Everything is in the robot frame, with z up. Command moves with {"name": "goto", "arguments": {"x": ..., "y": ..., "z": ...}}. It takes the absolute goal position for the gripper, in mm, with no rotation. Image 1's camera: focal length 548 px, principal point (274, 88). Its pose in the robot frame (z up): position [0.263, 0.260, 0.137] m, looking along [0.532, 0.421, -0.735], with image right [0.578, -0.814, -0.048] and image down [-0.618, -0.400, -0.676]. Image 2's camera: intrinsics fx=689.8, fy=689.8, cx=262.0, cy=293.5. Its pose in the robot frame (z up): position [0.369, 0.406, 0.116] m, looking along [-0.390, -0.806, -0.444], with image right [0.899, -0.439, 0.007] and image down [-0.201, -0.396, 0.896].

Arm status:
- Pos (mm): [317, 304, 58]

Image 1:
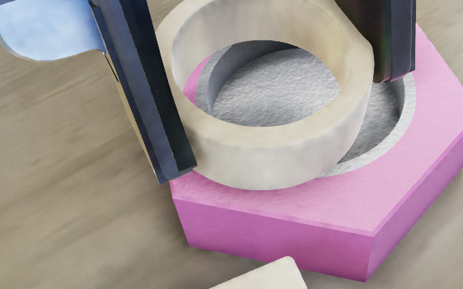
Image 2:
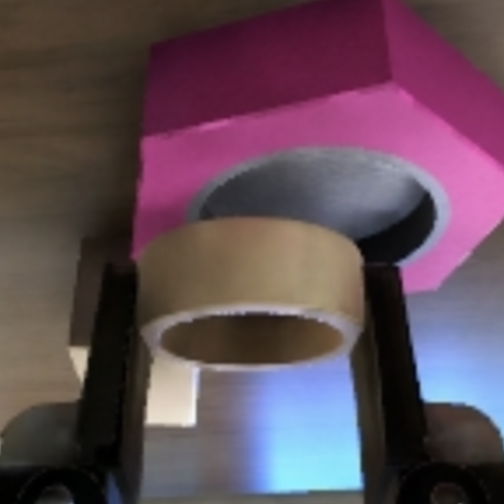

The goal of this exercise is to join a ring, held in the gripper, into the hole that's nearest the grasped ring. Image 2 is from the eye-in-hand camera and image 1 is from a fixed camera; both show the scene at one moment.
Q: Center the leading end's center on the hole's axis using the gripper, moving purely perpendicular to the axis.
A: {"name": "goto", "arguments": {"x": 329, "y": 302, "z": 58}}

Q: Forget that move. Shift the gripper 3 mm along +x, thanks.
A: {"name": "goto", "arguments": {"x": 320, "y": 304, "z": 58}}
